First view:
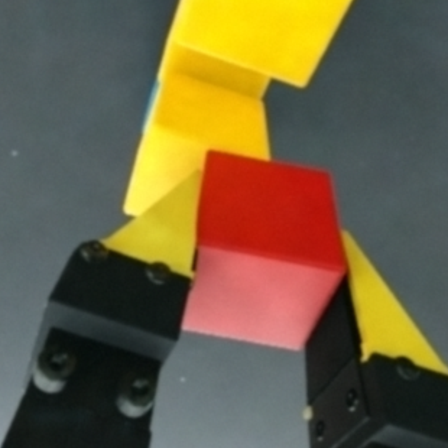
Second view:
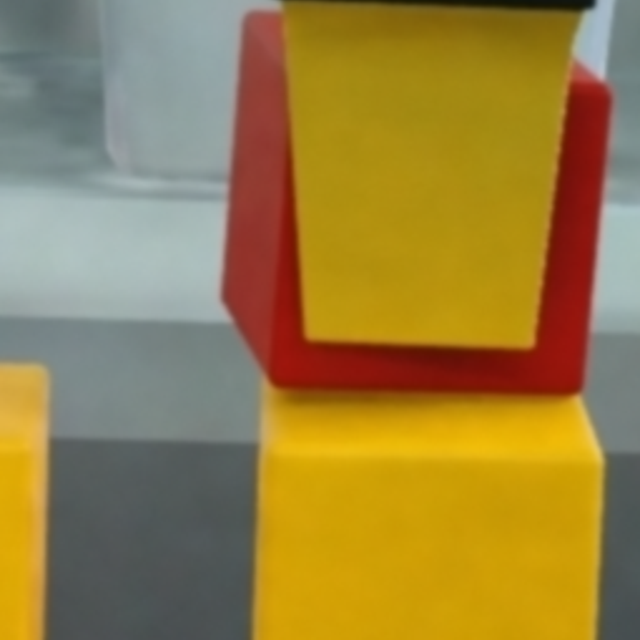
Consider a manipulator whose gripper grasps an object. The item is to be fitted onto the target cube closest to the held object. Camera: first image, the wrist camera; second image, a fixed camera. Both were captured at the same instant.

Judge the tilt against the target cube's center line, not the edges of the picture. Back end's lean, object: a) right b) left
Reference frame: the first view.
b

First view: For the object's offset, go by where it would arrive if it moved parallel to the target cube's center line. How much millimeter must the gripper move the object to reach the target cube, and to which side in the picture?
15.5 mm to the left

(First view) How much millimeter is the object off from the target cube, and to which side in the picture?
15.5 mm to the right

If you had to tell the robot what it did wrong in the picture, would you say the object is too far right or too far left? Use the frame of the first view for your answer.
I'd say it's too far right.

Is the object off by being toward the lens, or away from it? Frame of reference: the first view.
Away from the lens, 3.4 mm.

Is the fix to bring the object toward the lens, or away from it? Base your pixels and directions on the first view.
Toward the lens, 3.4 mm.

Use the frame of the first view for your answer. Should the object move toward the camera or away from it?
toward

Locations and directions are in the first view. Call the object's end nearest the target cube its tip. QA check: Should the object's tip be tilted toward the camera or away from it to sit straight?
The tip should be tilted 2° away from the camera.

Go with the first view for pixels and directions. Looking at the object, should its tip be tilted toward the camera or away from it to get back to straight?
away

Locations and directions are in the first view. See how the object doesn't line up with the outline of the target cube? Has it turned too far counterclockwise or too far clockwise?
counterclockwise

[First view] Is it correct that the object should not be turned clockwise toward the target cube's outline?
No
